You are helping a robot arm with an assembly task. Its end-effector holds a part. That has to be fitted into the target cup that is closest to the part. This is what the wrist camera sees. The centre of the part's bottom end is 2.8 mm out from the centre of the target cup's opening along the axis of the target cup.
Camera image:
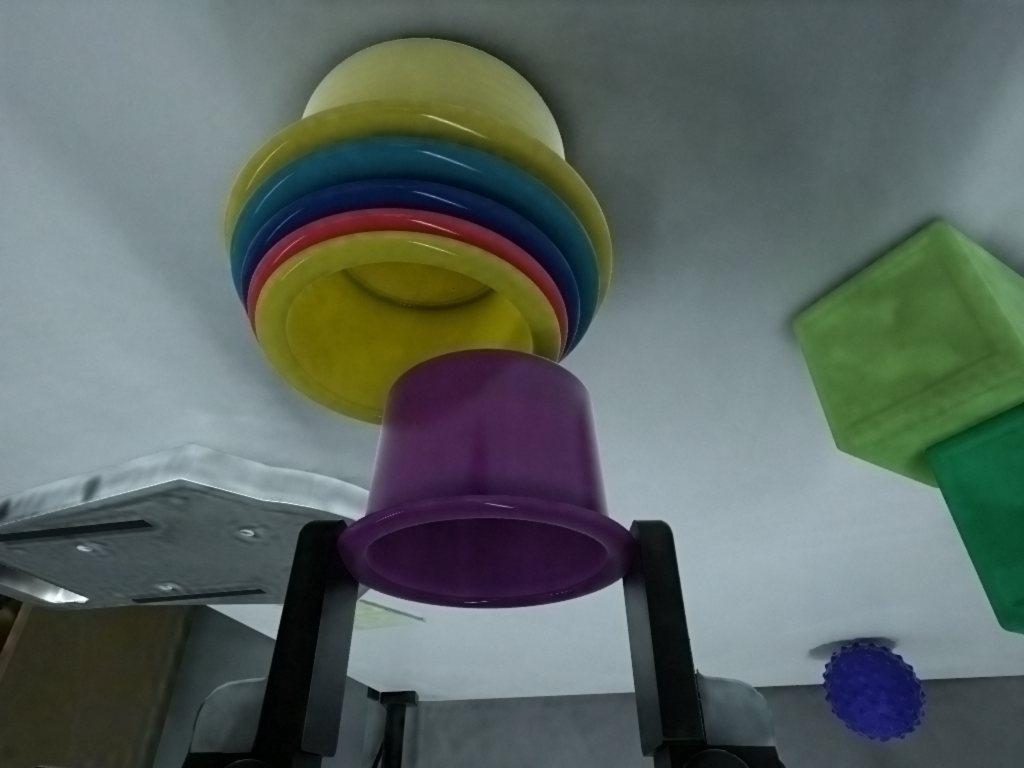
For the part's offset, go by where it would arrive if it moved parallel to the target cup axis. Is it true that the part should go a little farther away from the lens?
No
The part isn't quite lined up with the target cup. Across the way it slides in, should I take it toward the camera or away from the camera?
toward
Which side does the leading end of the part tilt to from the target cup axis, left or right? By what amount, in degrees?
0°
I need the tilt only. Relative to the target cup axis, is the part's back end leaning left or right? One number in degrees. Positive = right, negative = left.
0
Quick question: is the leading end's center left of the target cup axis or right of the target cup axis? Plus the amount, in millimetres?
Right, 18 mm
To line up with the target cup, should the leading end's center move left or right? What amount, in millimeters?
Left, 18 mm
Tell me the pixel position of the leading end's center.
[489, 404]
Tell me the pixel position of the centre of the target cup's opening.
[411, 355]
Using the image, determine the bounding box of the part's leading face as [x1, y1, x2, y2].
[390, 343, 587, 451]
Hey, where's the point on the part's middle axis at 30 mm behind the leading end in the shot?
[488, 525]
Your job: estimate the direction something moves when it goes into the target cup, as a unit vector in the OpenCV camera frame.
[-0.01, -0.81, 0.58]
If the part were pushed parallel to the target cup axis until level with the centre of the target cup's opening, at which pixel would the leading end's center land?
[489, 394]
